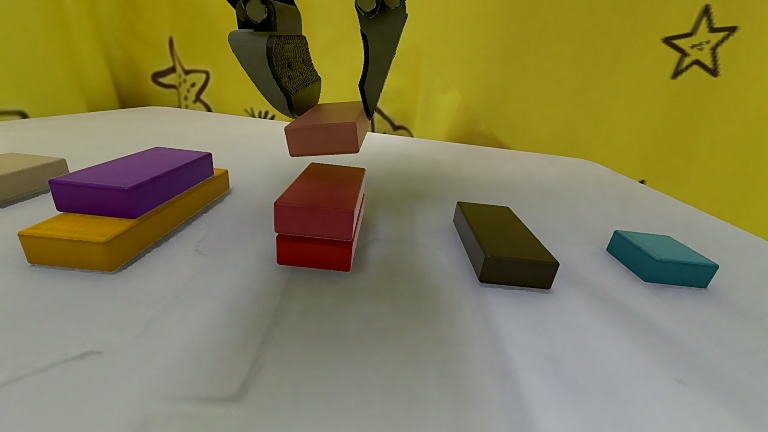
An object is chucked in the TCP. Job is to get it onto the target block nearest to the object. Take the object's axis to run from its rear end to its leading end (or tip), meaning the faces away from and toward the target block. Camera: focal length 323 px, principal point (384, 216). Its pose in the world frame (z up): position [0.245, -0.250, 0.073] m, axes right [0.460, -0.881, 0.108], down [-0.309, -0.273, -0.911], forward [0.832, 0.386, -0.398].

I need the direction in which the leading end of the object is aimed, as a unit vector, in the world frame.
[0.14, -0.13, -0.98]
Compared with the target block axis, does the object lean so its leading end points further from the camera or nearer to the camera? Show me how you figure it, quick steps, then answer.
If it were straight, the object would be seen about 79° from end-on
It's seen about 77° from end-on
Its rear end leans 79 - 77 = 2° nearer to the camera, so its leading end points further from the camera
Answer: Further
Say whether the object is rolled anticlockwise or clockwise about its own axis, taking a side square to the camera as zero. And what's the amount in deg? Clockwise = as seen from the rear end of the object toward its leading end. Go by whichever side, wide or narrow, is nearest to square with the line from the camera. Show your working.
Across its leading end, its midline runs from (307, 139) to (366, 136)
Square to the camera, that would run from (306, 141) to (366, 134)
So it's rolled about 12° clockwise
Answer: Clockwise, 12 degrees
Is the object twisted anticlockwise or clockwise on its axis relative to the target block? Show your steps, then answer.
Across its leading end, its midline runs from (307, 139) to (366, 136)
Matched to the target block, that would run from (307, 140) to (366, 135)
So it's rolled about 2° clockwise
Answer: Clockwise
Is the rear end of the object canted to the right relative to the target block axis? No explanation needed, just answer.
No
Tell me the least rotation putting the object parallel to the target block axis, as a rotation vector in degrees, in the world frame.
[7, 8, 0]
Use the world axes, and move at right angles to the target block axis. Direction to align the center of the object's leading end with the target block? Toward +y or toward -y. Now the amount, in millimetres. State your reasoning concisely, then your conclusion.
Move to the right ≈ -3.0 mm, along [0.58, -0.82, 0.00]
Move further from the camera ≈ -24.1 mm, along [0.82, 0.58, 0.00]
y: -3.0 × -0.82 + -24.1 × 0.58 = -11.5 mm
Answer: -y, 11.5 mm
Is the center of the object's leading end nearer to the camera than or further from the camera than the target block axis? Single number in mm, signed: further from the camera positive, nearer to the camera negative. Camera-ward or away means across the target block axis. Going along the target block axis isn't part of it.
24.1
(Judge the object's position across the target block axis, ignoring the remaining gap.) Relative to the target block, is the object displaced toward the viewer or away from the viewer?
Away from the viewer
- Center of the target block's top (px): (328, 181)
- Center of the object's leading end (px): (336, 138)
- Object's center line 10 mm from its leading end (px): (333, 117)
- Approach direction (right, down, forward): [-0.11, 0.91, 0.40]
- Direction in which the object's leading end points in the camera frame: [0.07, 0.88, 0.46]
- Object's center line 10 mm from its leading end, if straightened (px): (337, 117)
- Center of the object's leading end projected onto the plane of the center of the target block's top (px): (335, 167)
